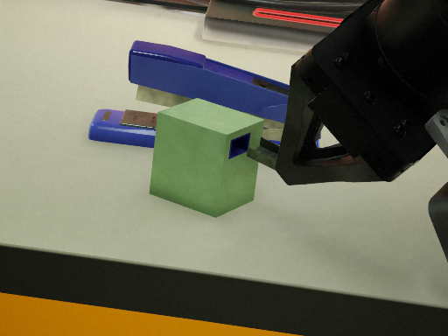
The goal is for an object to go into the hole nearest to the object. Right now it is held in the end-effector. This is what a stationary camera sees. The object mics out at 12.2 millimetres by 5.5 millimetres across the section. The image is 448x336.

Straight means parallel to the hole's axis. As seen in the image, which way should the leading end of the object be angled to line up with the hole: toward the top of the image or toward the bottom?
bottom
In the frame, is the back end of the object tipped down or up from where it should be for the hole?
down
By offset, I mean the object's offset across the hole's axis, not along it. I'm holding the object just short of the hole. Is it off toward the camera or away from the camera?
It's off away from the camera.
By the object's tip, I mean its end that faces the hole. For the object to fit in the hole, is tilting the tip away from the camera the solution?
Yes
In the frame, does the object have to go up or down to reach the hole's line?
It has to go down in the frame.
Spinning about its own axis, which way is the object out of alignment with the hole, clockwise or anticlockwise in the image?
It's out anticlockwise.
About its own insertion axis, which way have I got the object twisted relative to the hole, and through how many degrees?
Counterclockwise, through 13 degrees.
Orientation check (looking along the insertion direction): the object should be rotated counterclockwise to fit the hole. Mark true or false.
False
